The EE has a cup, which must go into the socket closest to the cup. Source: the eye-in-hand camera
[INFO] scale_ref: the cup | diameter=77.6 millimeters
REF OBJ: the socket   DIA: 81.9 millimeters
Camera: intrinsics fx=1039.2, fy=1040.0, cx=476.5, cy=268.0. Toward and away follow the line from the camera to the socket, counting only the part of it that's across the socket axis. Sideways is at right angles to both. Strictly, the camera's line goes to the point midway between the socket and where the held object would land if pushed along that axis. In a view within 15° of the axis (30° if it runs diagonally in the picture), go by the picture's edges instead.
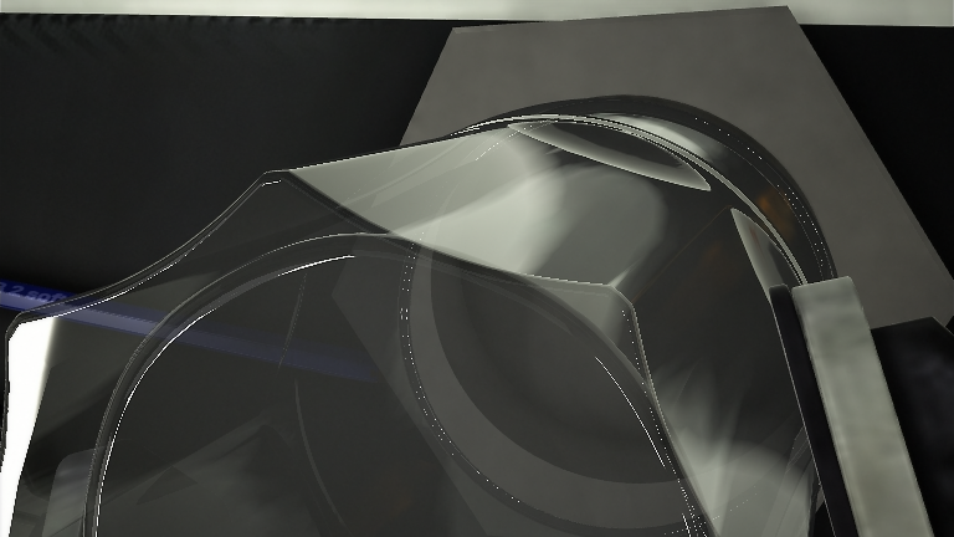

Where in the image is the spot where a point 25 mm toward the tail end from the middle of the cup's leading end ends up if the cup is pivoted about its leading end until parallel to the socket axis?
[585, 371]
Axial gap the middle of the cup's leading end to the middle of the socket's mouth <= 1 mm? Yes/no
No
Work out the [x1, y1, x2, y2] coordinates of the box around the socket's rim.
[431, 95, 833, 483]
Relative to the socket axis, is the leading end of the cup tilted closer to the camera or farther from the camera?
Farther
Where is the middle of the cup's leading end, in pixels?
[608, 324]
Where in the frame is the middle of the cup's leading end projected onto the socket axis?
[599, 344]
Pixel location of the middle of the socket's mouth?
[622, 297]
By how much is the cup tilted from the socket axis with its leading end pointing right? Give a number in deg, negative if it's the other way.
4
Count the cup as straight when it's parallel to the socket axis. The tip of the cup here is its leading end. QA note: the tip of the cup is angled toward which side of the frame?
Right
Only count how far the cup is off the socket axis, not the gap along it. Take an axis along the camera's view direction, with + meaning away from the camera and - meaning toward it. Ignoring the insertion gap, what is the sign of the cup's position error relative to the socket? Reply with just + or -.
-
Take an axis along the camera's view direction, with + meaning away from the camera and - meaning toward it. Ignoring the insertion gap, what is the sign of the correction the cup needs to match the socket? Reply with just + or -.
+
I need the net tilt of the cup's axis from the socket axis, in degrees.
7
